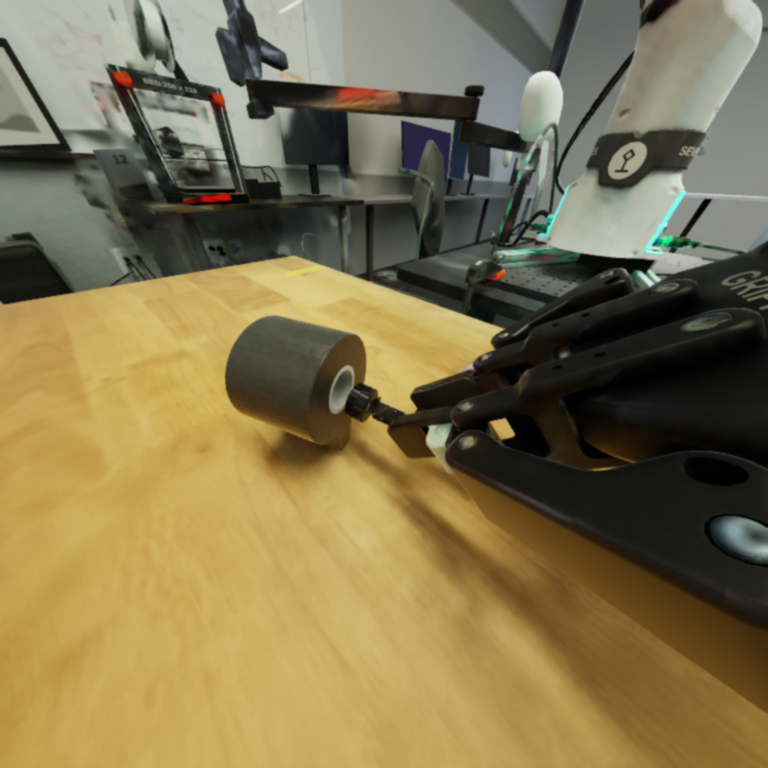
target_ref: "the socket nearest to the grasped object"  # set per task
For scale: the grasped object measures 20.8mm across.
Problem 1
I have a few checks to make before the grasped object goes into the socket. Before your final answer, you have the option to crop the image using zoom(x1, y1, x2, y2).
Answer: zoom(300, 320, 410, 430)
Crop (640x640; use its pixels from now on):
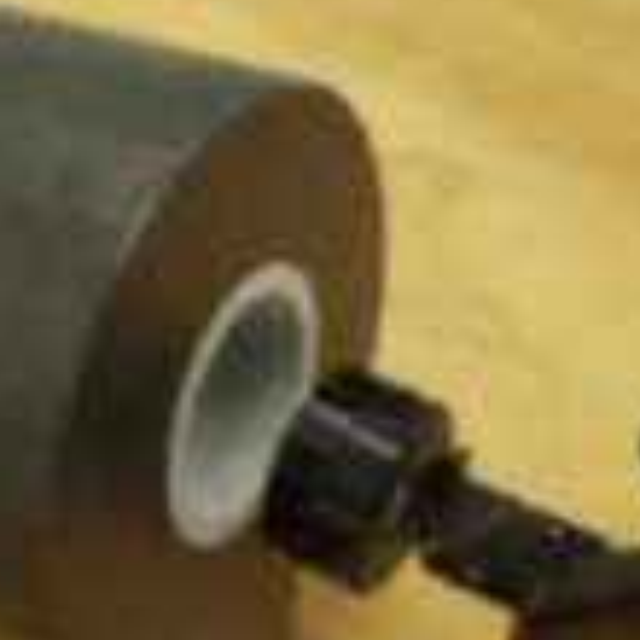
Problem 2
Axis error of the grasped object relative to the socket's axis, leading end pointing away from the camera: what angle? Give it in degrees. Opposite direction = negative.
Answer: 1
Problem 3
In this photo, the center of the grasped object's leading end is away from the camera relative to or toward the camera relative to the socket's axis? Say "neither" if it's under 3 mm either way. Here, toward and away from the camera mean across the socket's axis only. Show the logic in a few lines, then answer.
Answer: Leading end at [313, 458], socket at [248, 406]
Gap along the axis ≈ 6.0 mm
Pushed straight in, it lands at [261, 442]
Its miss has a component of 23.3 px away from the camera
Scale that way ≈ 4.01 px/mm
Offset = 23.3 / 4.01 = 5.8 mm
Final answer: away
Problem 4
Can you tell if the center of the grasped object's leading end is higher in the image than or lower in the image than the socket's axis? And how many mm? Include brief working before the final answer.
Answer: Leading end at [313, 458], socket at [248, 406]
Gap along the axis ≈ 6.0 mm
Pushed straight in, it lands at [261, 442]
Its miss has a component of 30.1 px down in the image
Scale that way ≈ 9.89 px/mm
Offset = 30.1 / 9.89 = 3.0 mm
Final answer: lower, 3.0 mm
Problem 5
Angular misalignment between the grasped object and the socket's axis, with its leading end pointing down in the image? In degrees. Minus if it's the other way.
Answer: -6
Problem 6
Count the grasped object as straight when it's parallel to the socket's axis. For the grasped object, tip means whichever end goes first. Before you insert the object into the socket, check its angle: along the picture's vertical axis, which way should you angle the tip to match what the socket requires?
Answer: Down
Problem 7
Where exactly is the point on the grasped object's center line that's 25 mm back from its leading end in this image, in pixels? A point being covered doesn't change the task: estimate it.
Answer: [531, 556]
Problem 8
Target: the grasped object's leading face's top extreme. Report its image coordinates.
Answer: [353, 365]
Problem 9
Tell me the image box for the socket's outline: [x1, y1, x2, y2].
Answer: [184, 290, 305, 520]
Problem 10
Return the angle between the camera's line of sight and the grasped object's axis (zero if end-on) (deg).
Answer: 68°
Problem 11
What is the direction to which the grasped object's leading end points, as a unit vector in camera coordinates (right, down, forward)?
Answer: [-0.88, -0.36, 0.29]
